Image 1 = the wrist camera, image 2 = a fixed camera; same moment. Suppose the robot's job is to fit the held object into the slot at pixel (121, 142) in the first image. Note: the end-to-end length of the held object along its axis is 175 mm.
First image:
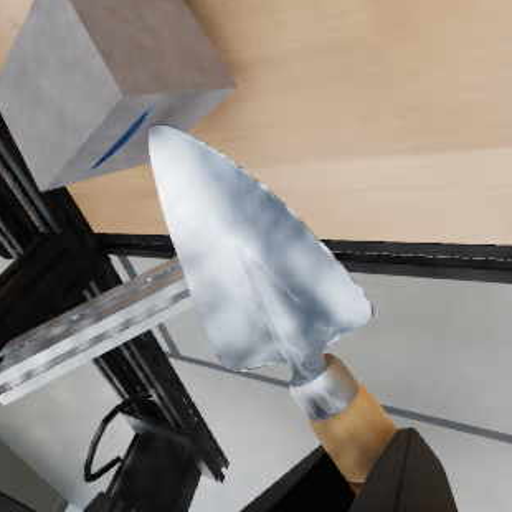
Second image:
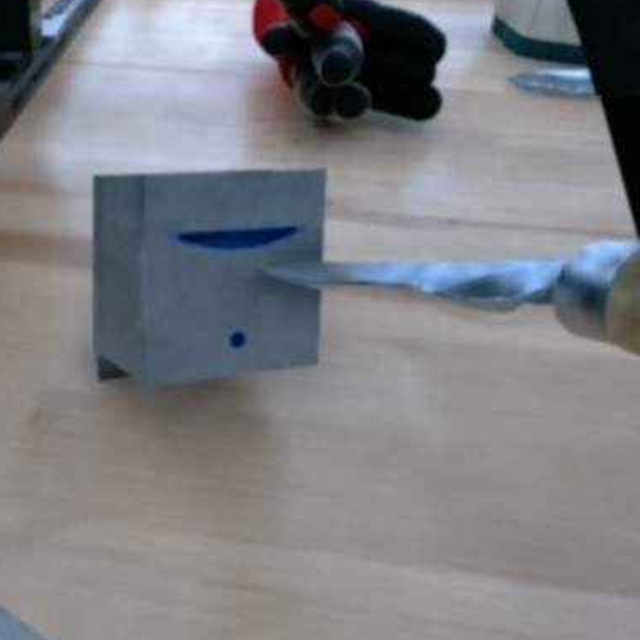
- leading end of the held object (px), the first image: (150, 125)
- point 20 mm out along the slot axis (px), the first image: (153, 200)
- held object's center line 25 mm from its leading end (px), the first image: (198, 193)
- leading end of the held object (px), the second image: (267, 263)
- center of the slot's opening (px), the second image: (239, 239)
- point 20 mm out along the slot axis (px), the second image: (283, 246)
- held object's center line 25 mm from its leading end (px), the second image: (338, 275)
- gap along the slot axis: 0 mm
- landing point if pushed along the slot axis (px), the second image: (266, 263)
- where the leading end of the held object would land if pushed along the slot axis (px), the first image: (150, 125)
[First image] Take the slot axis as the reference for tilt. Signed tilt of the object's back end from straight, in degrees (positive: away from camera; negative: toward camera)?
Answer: -4.2°
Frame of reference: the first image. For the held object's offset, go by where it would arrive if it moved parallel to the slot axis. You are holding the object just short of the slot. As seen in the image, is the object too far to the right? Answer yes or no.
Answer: Yes
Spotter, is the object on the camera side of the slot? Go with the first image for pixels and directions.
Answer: Yes
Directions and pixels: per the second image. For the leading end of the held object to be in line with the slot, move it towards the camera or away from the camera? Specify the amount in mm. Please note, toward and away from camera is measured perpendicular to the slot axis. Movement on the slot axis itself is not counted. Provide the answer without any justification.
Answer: 9 mm towards
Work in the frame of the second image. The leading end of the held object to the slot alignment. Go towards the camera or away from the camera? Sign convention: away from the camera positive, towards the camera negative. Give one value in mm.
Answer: -9
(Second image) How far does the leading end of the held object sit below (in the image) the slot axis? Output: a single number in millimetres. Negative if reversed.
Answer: 5
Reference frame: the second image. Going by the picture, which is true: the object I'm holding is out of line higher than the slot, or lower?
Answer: lower
